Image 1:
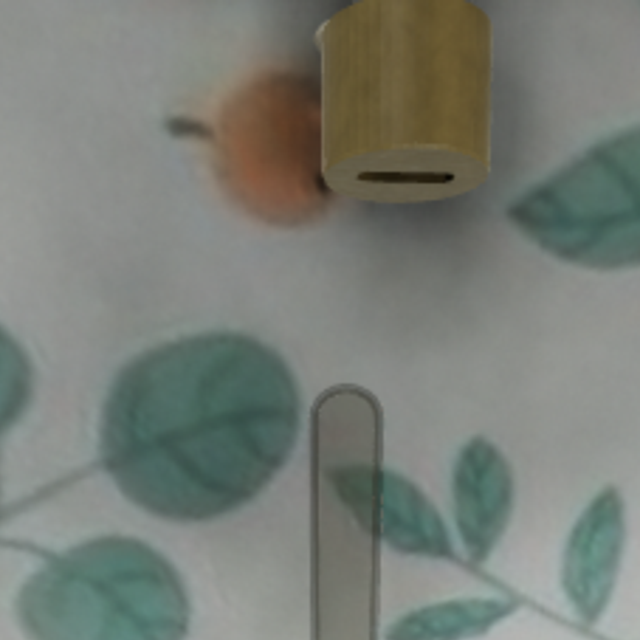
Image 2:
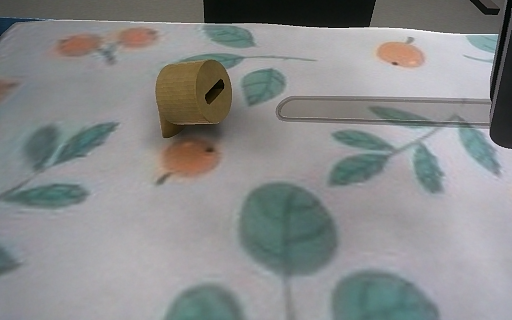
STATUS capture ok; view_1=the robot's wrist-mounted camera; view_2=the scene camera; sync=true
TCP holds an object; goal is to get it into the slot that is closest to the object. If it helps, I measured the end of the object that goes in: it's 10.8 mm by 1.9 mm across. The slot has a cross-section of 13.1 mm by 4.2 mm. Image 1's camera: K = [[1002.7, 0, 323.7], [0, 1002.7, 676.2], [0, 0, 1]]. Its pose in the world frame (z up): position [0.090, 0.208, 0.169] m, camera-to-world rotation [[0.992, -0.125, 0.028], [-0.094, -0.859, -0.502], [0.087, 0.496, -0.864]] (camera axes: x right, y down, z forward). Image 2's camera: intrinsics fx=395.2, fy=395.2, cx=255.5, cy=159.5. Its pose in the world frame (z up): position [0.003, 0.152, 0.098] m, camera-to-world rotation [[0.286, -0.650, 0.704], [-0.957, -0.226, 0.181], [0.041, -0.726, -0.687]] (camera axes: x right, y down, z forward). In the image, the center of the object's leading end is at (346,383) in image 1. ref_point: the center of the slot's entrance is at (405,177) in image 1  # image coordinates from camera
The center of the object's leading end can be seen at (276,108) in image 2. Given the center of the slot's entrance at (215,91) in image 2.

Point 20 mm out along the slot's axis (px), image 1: (404,332)
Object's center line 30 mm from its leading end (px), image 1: (345,593)
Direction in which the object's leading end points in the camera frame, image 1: [0.00, -0.97, -0.24]
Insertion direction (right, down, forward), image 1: [-0.01, -0.99, -0.16]
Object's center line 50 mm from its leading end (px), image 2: (457,114)
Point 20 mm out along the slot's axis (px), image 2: (265,88)
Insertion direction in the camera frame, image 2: [-0.87, -0.03, 0.49]
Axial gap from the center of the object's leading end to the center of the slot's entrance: 26 mm
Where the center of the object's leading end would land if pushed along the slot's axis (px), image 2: (207,110)
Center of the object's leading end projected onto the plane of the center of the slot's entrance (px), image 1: (345,183)
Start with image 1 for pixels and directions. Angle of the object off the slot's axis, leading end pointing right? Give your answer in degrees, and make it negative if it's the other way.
1
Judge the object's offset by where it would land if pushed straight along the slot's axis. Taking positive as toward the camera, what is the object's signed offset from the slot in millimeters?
-2 mm
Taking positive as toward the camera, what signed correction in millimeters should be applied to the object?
+2 mm
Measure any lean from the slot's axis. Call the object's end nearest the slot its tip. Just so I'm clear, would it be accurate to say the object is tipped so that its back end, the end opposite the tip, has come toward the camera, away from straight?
No
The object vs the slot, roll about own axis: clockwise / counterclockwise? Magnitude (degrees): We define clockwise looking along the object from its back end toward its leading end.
Counterclockwise, 12 deg
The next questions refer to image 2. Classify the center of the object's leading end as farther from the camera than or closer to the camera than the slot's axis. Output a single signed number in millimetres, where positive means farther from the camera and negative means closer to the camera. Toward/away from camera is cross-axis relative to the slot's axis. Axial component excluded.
-5
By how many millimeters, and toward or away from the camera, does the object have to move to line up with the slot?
5 mm away from the camera.
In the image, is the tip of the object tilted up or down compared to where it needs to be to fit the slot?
up
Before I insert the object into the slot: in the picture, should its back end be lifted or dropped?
Lifted
